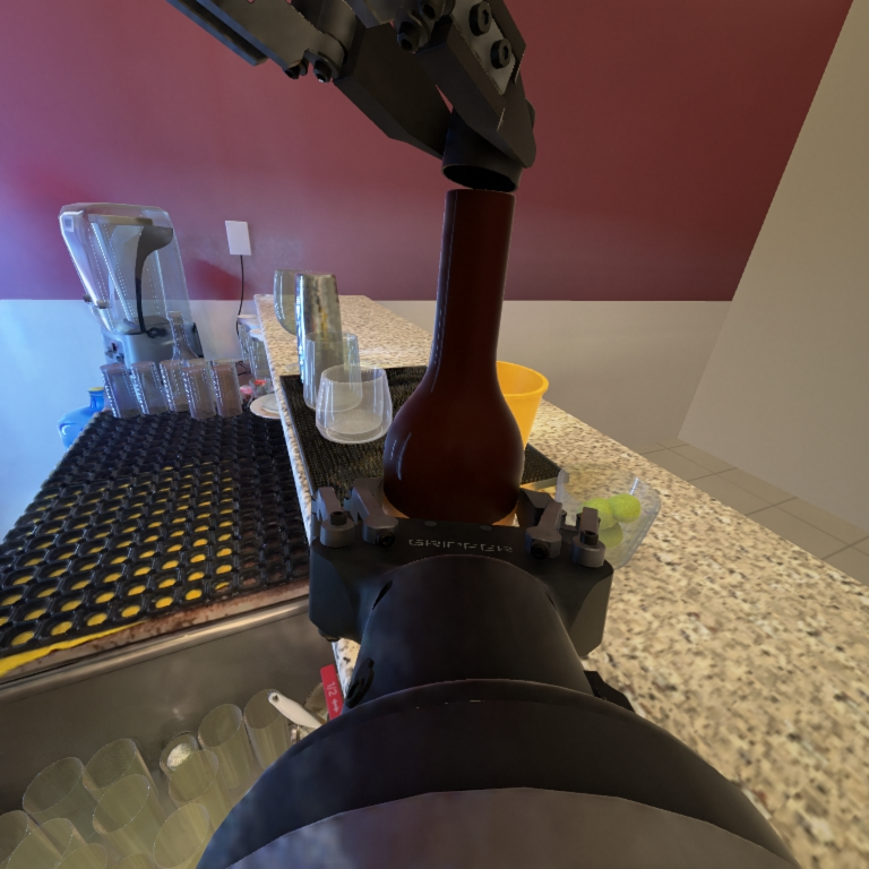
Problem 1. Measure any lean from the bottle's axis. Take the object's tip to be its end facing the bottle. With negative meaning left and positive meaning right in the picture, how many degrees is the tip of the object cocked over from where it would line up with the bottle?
-8°
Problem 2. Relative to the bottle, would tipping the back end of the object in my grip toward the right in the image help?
No
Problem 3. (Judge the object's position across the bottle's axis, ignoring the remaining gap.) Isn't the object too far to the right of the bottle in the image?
No
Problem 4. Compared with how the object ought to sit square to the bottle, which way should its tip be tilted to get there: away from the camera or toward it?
Away from the camera
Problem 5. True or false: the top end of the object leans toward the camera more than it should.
False
